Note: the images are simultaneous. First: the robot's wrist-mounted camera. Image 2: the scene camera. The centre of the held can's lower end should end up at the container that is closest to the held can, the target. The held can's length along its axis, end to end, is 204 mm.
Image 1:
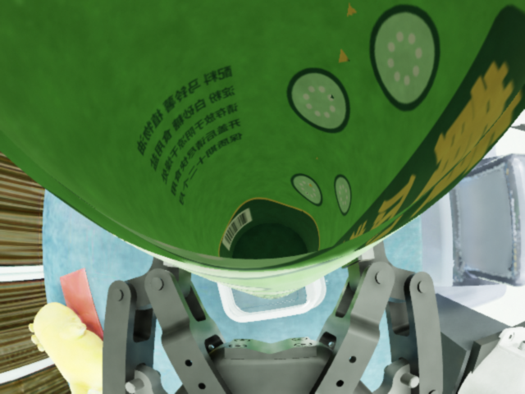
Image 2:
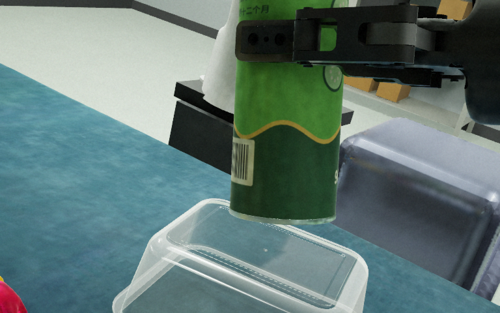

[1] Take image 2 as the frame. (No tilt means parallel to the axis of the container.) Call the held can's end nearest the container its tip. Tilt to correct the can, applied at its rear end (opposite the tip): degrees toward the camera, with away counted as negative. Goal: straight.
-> 15°
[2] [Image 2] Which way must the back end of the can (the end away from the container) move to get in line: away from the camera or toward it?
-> Toward it
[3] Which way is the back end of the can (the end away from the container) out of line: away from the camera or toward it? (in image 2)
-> Away from the camera
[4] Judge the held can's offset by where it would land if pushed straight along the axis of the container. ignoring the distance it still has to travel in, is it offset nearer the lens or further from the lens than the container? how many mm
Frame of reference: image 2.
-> further from the lens, 15.1 mm
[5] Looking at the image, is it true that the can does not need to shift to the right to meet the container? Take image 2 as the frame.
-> Yes
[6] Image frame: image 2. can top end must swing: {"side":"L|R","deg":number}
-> {"side":"R","deg":12}
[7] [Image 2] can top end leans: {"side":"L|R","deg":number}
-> {"side":"L","deg":12}
